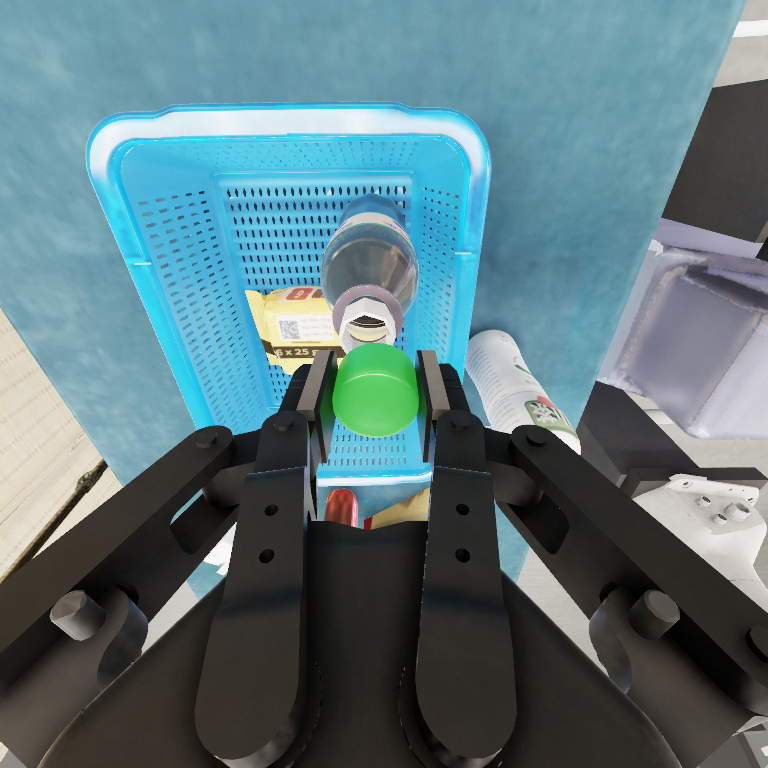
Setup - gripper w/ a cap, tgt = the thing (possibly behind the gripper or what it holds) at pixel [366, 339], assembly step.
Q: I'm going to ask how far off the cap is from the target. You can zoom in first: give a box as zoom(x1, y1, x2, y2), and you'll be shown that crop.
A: zoom(300, 290, 450, 440)
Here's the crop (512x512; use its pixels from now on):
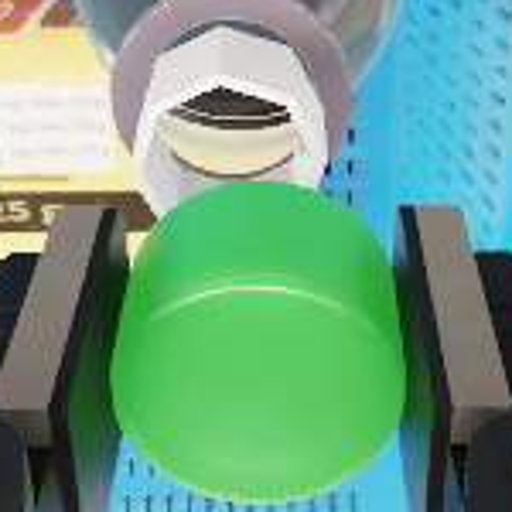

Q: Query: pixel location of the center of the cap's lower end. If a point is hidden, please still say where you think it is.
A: x=262, y=298

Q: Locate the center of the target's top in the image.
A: x=227, y=167

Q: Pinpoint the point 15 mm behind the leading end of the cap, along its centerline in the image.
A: x=258, y=377

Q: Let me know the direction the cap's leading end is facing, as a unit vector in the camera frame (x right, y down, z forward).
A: [0.01, -0.57, 0.82]

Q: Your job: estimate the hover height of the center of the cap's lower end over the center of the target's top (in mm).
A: 22.1 mm

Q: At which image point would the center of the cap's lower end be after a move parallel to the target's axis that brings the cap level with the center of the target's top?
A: x=262, y=204

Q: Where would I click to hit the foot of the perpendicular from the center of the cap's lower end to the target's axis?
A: x=223, y=258

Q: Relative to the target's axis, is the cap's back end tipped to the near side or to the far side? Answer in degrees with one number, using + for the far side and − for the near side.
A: 0

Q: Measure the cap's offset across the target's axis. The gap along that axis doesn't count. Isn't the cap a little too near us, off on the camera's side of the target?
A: No

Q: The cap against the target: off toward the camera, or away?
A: away

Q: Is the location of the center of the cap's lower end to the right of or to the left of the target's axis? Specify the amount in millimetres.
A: Right, 4.6 mm

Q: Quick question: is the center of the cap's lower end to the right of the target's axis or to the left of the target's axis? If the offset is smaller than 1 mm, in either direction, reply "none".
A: Right

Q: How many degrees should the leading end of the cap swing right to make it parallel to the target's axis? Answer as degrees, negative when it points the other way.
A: -1
